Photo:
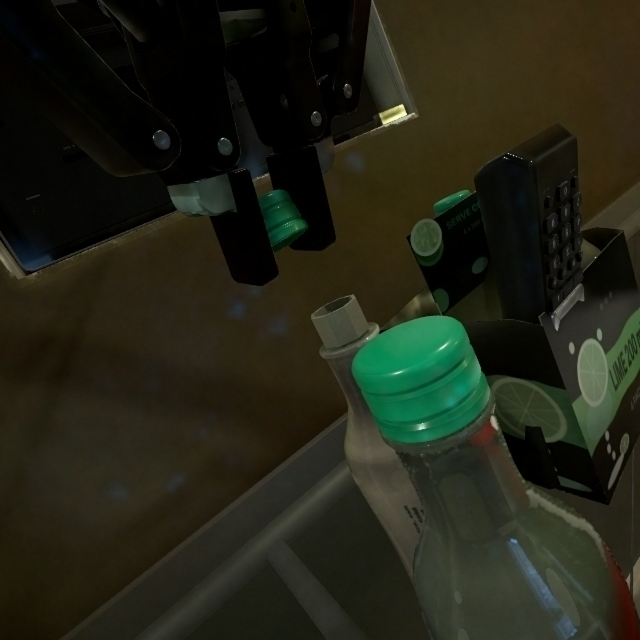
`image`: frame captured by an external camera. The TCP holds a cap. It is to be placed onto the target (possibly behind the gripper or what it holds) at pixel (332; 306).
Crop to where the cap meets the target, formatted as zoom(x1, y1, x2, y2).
zoom(170, 140, 390, 360)
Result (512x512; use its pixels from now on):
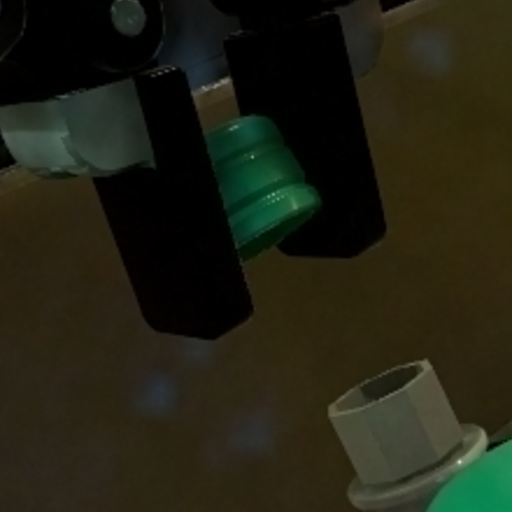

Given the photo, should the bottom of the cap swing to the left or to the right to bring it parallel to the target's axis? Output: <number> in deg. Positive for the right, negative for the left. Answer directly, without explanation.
-5

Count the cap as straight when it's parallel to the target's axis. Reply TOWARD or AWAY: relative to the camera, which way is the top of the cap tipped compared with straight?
AWAY
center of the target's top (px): [379, 387]
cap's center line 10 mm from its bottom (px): [223, 192]
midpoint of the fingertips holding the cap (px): [265, 280]
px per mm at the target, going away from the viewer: 1.3
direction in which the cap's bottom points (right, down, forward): [0.52, 0.85, 0.09]
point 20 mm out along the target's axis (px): [327, 280]
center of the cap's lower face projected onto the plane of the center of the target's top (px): [338, 409]
